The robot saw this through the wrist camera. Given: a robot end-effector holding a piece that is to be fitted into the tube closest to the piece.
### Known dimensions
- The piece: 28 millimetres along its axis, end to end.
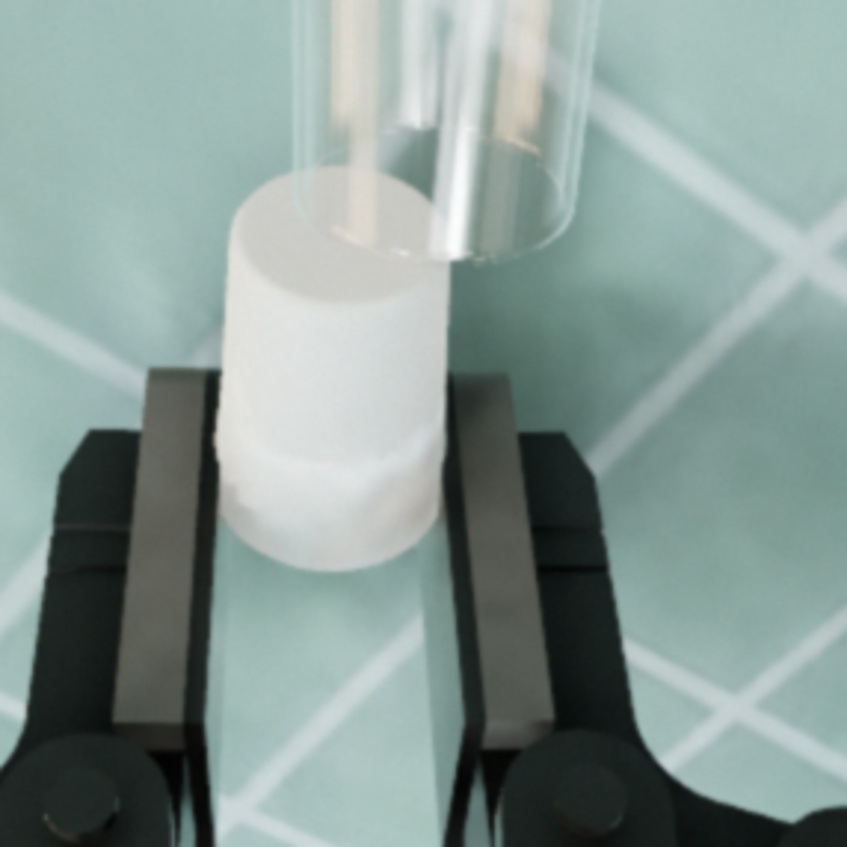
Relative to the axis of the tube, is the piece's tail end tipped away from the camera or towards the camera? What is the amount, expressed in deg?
11 deg away
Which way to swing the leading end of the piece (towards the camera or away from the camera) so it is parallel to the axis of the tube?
Away
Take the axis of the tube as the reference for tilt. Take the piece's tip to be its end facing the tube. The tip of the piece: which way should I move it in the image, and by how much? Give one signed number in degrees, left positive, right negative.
2°
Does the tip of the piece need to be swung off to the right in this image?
No.
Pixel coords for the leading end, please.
(340, 231)
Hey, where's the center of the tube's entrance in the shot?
(433, 195)
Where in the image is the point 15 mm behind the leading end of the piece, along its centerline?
(334, 376)
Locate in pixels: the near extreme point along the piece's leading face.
(335, 309)
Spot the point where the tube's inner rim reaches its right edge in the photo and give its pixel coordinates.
(562, 200)
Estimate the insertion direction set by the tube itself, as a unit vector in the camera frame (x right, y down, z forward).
[0.03, -0.78, -0.63]
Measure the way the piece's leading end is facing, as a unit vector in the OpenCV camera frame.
[0.05, -0.64, -0.77]
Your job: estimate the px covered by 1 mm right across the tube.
14.2
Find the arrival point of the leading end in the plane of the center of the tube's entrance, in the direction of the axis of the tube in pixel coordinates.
(341, 193)
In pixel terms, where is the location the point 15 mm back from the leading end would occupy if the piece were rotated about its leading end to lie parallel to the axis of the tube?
(337, 401)
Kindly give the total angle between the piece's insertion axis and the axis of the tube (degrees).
11
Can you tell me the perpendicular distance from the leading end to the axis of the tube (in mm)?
6
